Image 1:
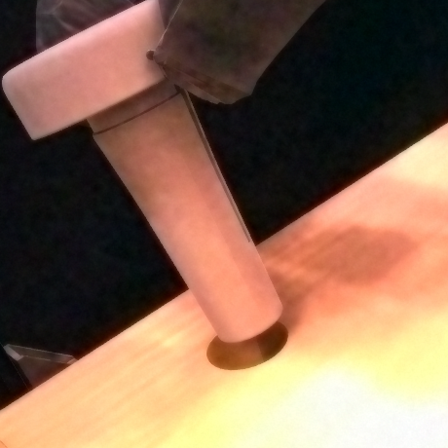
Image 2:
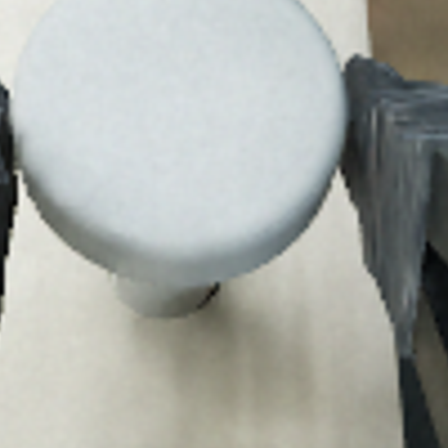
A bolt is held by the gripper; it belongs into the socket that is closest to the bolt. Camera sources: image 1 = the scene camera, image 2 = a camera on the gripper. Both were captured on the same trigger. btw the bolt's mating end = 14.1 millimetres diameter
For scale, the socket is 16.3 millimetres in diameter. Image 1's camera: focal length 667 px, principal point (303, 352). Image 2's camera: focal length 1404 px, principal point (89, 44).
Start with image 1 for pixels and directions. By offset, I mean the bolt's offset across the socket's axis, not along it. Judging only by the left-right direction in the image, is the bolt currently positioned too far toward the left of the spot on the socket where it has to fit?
No
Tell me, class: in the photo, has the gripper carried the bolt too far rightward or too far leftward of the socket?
It has carried it too far rightward.
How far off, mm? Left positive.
-2 mm
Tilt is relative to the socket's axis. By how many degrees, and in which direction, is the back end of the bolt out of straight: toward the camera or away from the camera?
8.0°, away from the camera
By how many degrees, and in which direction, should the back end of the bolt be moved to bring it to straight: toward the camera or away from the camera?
8.0°, toward the camera
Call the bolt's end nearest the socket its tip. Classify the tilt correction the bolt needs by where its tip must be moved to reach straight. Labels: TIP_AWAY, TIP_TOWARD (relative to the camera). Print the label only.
TIP_AWAY
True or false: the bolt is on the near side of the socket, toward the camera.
False
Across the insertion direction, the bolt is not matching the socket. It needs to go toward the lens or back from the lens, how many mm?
Toward the lens, 1 mm.
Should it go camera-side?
Yes.
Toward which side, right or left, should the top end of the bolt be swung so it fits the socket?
right
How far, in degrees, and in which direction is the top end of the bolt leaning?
9.0° to the left
